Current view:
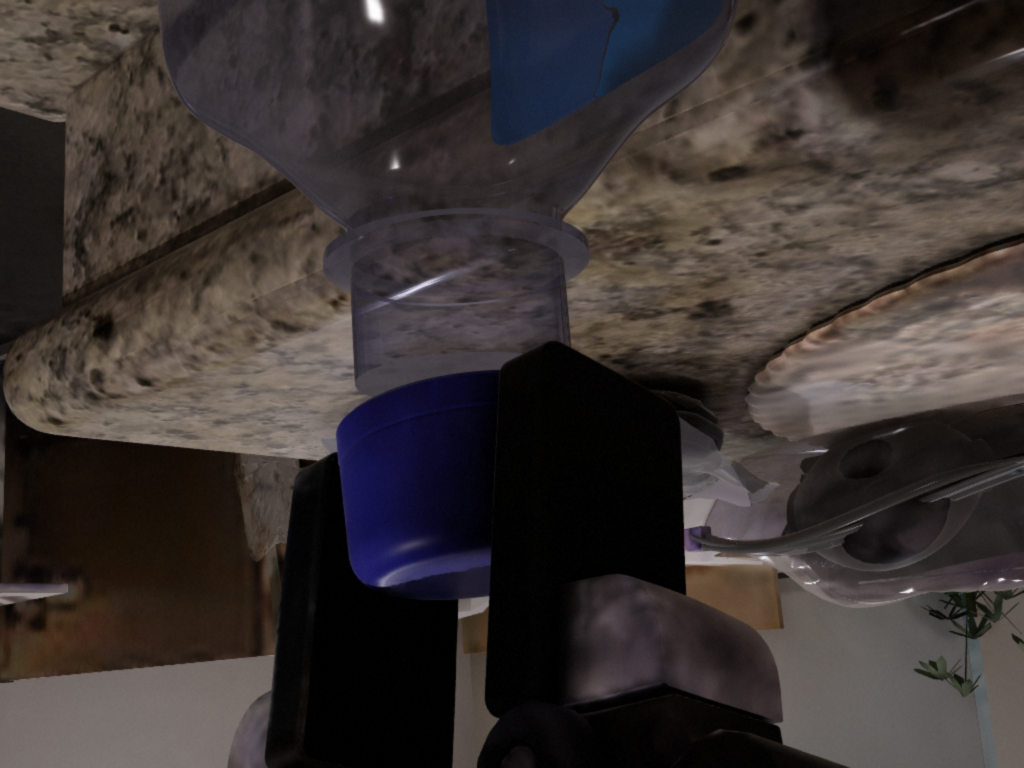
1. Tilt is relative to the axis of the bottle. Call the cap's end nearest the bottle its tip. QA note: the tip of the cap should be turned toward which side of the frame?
Right
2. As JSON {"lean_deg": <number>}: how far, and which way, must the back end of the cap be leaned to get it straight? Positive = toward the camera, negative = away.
{"lean_deg": -8}
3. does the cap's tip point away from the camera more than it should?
yes
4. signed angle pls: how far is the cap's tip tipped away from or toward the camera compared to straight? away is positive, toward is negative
+8°
